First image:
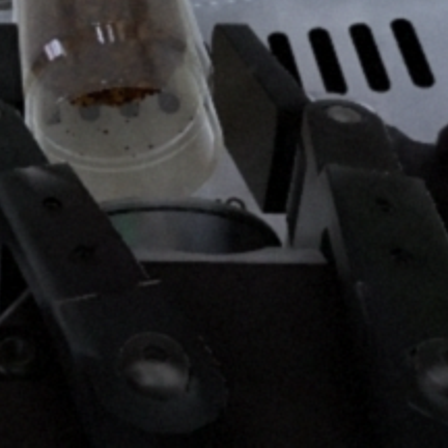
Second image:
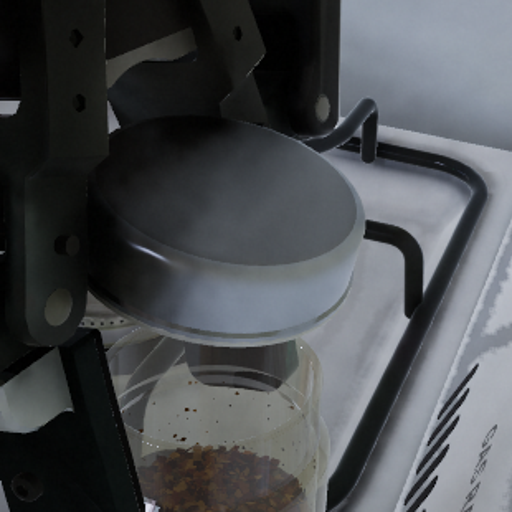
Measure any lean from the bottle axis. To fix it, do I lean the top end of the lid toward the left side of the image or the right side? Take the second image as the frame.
Left side

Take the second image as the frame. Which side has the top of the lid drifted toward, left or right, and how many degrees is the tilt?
Right, 10.1°

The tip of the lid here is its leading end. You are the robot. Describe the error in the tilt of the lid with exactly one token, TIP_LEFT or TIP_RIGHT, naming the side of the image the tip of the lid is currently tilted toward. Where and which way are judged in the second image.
TIP_LEFT

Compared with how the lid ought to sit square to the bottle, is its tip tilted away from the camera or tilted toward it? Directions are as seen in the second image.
Away from the camera

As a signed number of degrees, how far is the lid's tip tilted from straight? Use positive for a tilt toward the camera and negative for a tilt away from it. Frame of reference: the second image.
-5.1°

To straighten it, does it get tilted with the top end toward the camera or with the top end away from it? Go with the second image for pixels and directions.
Top away
